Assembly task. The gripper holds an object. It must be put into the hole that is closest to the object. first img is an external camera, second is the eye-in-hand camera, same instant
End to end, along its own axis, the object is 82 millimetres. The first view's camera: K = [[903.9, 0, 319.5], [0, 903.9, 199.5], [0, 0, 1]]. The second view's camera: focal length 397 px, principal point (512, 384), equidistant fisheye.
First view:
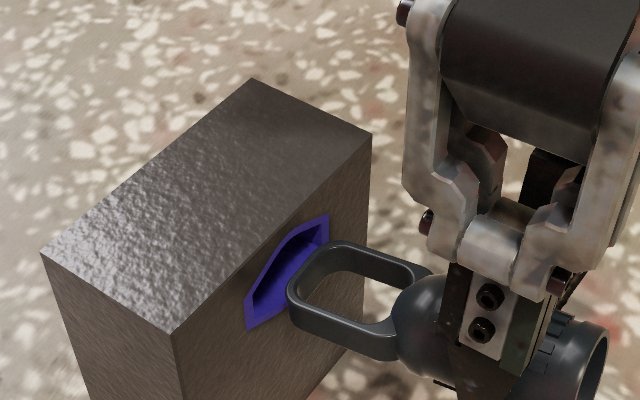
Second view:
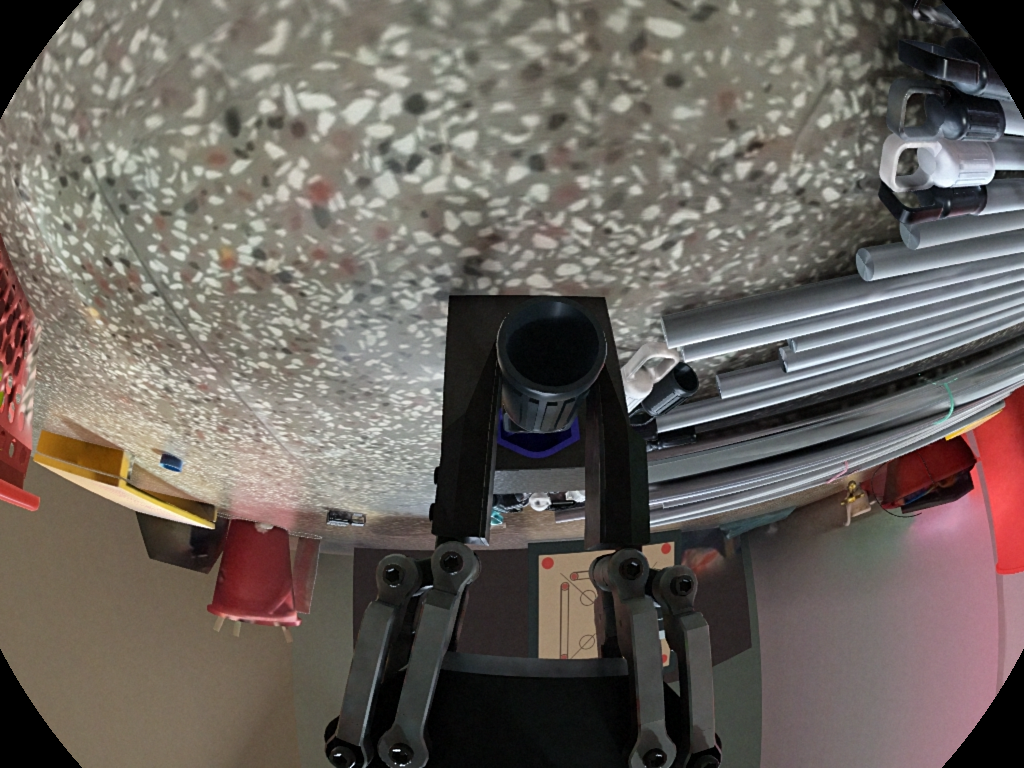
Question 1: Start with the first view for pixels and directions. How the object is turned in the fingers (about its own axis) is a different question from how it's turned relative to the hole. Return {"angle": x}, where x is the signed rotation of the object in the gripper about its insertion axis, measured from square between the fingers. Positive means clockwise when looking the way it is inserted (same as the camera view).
{"angle": -4.4}
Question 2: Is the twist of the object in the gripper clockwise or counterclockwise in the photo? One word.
counterclockwise
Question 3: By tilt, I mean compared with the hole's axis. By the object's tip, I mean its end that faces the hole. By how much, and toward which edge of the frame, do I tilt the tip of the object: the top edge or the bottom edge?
7.9° toward the top edge
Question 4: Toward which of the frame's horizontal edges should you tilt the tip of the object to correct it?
Toward the top edge
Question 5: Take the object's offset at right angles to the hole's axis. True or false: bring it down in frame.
True
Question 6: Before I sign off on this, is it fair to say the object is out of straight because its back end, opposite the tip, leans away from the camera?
No
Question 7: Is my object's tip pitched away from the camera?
Yes.
